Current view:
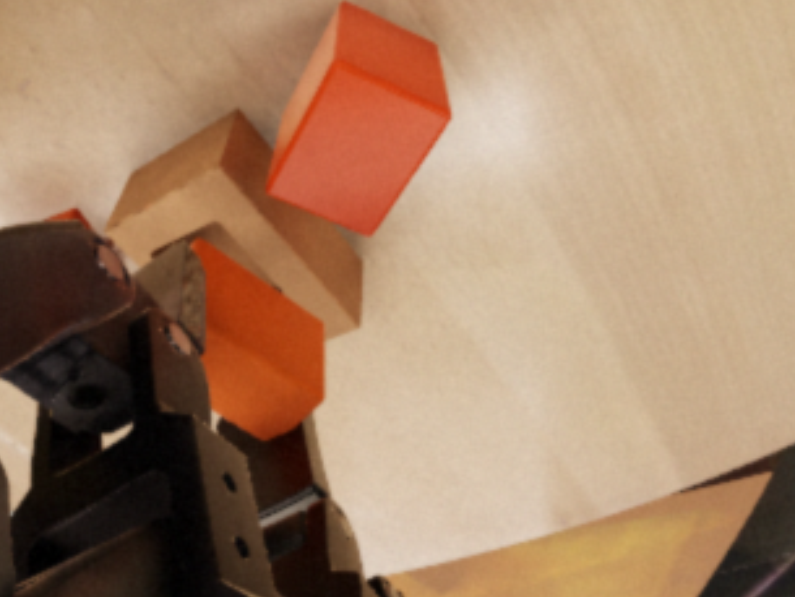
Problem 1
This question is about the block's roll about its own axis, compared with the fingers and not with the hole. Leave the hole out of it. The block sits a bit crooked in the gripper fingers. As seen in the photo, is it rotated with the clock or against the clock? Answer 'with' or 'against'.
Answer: against
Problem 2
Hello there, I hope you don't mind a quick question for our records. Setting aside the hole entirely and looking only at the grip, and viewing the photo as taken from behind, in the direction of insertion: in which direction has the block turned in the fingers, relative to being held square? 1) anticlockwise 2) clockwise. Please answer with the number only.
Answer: 1
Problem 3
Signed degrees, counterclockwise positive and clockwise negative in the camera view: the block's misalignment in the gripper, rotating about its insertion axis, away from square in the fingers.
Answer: 20°
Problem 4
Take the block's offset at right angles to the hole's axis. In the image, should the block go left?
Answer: Yes
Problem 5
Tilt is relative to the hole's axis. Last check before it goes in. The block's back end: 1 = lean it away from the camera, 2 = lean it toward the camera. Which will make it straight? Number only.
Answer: 1
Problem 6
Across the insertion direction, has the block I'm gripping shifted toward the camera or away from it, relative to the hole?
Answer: It has shifted toward the camera.
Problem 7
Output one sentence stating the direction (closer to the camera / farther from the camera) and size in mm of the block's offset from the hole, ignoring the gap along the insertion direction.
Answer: The block is 16 mm closer to the camera.
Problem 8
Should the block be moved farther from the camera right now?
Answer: Yes
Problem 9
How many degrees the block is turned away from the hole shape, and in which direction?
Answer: 17° counterclockwise
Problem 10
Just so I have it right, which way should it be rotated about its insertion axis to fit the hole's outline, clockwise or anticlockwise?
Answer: Clockwise
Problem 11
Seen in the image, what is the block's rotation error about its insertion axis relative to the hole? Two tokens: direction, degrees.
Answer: anticlockwise 17
